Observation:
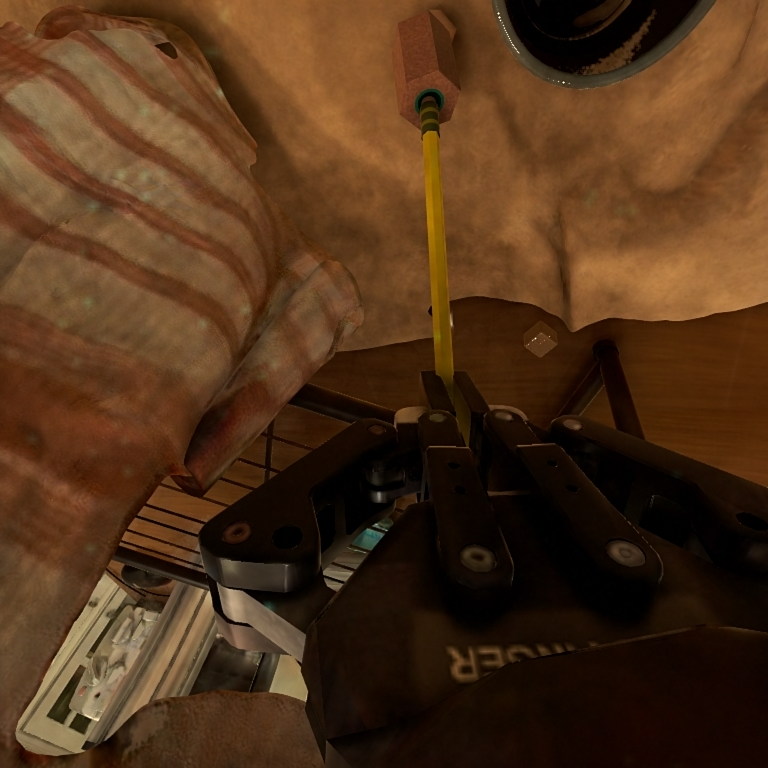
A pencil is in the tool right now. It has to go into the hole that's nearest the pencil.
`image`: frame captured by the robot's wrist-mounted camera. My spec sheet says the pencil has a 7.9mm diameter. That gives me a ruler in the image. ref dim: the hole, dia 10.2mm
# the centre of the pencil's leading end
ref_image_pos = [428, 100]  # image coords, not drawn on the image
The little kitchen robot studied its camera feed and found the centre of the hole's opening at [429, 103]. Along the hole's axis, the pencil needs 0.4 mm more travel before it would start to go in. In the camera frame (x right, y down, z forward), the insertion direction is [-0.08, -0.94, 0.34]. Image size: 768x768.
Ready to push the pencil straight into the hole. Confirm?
No. Swing the pencil's back end 4.9° right and 8.4° to the near side, pivoting on its leading end. Shift the pencil 0.0016 m to the far side. Then slide it straight in.
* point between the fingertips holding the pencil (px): [440, 394]
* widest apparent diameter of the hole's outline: 25 px
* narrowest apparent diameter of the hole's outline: 21 px
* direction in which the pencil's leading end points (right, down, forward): [-0.03, -0.98, 0.18]
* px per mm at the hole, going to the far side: 2.1
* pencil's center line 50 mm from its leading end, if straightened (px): [443, 192]
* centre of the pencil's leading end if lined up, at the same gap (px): [429, 103]
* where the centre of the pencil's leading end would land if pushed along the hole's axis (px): [428, 100]
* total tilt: 9.7°
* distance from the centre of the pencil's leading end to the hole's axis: 0.0016 m
